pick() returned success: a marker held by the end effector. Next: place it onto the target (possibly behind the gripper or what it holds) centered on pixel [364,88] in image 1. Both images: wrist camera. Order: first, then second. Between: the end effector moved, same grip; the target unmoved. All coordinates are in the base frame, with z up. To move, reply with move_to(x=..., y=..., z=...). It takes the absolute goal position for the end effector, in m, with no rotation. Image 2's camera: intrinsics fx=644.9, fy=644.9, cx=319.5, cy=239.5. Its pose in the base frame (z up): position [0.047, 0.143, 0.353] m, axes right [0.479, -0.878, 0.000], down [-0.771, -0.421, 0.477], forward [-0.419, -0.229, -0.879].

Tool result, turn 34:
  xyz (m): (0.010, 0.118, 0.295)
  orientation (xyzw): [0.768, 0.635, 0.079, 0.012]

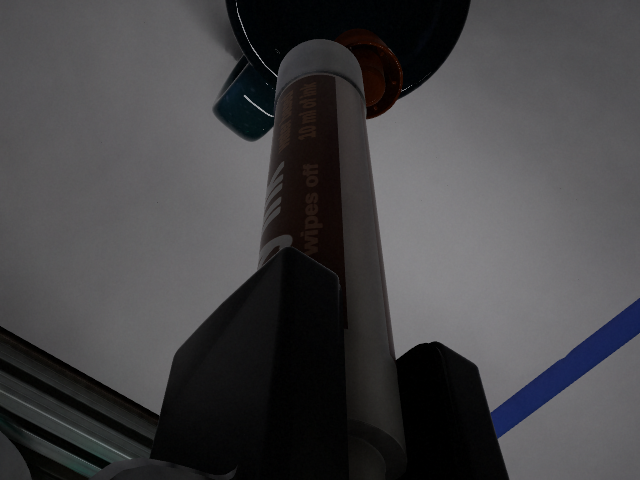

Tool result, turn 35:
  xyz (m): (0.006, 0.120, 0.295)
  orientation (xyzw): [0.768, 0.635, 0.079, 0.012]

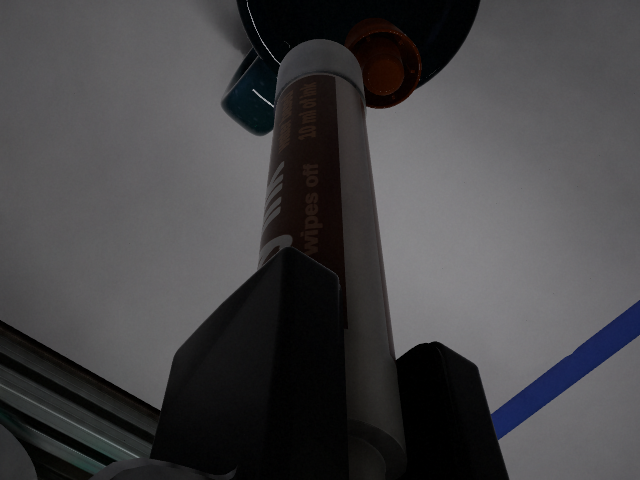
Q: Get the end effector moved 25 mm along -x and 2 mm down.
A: move_to(x=-0.019, y=0.120, z=0.293)

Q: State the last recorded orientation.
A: [0.768, 0.635, 0.079, 0.012]
